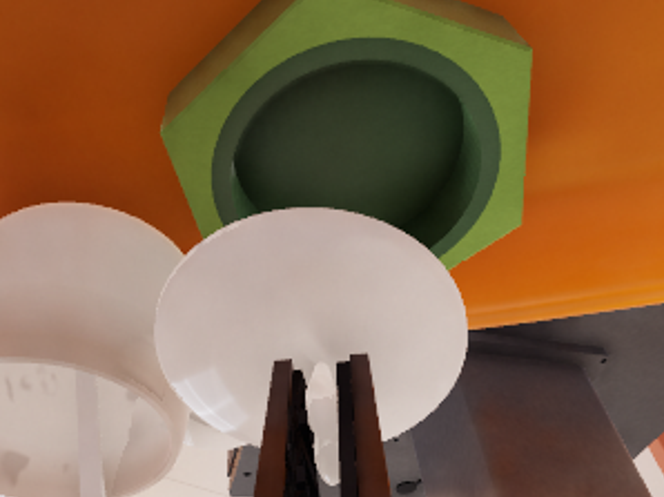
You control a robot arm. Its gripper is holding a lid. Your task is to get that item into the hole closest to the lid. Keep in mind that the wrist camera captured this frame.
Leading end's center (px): (309, 343)
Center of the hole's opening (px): (355, 183)
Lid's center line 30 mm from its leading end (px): (308, 437)
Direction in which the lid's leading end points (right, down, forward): [0.03, -0.57, 0.82]
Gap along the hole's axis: 56 mm
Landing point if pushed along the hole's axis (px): (296, 211)
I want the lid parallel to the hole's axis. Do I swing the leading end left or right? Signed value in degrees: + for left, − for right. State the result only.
3.7
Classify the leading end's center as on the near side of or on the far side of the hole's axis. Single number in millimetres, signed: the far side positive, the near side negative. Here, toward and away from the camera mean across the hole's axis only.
6
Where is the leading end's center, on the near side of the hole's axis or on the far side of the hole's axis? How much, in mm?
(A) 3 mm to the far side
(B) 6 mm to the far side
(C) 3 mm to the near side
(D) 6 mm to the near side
B
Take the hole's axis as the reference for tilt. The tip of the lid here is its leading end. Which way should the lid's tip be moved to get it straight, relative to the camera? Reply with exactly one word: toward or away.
toward
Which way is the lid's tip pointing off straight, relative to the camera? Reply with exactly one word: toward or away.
away
